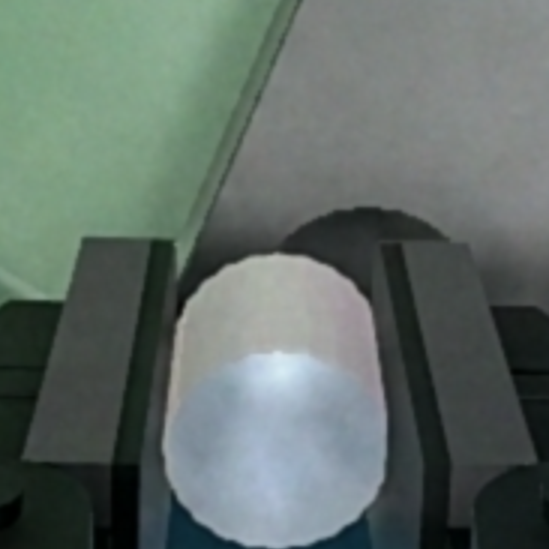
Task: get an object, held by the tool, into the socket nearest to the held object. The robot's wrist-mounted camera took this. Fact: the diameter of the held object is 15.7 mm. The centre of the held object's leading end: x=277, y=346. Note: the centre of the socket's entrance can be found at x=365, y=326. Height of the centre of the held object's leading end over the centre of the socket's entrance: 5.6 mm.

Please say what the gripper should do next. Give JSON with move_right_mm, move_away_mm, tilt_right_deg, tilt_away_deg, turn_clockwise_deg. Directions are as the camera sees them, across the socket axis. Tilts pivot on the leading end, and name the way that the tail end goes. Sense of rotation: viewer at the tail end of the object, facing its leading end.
{"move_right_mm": 7.0, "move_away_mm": 0.7, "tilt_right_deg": 1, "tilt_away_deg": -10, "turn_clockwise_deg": 0}
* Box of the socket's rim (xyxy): [243, 206, 487, 443]
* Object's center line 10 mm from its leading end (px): x=277, y=409
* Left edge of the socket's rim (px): x=244, y=339
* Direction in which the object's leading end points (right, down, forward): [-0.06, -0.31, 0.95]
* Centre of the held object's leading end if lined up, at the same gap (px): x=369, y=346
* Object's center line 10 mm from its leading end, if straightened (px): x=278, y=387
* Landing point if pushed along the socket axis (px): x=277, y=326
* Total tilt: 10 degrees
